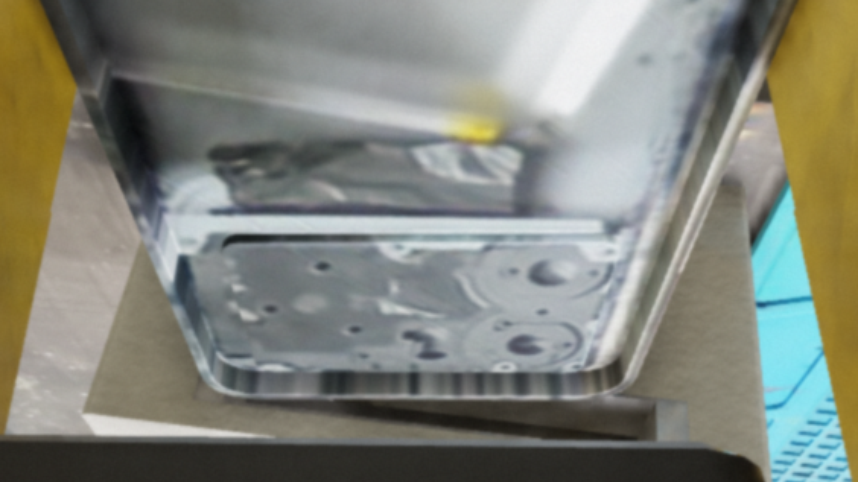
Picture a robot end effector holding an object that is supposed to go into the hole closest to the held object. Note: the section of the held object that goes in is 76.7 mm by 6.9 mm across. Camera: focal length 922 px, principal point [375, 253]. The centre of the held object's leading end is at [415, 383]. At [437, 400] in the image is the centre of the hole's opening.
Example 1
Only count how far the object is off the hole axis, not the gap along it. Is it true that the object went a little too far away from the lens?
Yes
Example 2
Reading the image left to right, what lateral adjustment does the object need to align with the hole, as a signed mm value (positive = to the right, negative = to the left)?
+4.2 mm
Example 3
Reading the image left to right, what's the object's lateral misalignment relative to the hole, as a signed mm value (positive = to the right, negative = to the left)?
-4.2 mm
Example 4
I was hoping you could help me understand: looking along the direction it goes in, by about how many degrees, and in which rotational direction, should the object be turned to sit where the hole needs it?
7° clockwise
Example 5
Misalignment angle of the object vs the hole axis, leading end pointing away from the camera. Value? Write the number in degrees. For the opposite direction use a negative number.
-1
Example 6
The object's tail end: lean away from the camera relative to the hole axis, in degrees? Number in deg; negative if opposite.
1
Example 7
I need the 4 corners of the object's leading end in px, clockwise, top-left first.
[236, 366], [597, 367], [601, 400], [232, 399]
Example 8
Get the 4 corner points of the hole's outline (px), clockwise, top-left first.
[234, 352], [656, 401], [657, 452], [222, 399]
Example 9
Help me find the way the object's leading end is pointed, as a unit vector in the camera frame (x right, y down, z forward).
[0.04, 0.56, 0.83]
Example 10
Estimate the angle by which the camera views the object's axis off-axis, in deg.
26
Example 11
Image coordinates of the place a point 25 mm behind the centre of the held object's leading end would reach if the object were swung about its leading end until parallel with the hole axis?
[416, 317]
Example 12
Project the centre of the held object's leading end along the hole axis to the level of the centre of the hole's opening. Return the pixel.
[415, 385]
